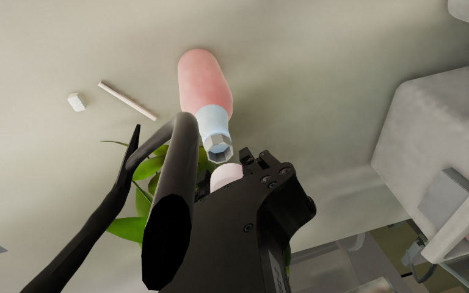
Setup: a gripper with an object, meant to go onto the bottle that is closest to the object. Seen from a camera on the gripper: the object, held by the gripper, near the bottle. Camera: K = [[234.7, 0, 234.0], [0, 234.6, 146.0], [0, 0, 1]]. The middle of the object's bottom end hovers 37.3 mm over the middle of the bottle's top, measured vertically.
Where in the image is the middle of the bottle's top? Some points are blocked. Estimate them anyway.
(220, 153)
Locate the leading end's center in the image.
(230, 180)
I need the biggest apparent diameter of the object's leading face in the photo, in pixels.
40 px
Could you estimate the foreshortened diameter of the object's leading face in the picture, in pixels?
33 px
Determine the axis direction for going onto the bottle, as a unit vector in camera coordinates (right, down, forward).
[-0.22, -0.62, 0.75]
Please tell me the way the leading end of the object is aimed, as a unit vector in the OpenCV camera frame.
[-0.09, -0.46, 0.89]
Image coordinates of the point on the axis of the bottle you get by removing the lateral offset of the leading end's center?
(228, 185)
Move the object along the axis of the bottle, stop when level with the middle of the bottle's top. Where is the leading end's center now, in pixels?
(221, 148)
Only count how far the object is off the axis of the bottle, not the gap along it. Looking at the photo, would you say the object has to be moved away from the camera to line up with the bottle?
Yes
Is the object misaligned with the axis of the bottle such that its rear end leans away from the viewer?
No
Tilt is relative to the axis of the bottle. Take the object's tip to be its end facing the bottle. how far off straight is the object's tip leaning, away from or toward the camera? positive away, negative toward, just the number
+13.4°
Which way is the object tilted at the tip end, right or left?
Right
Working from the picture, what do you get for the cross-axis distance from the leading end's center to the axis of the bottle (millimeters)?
5.3 mm
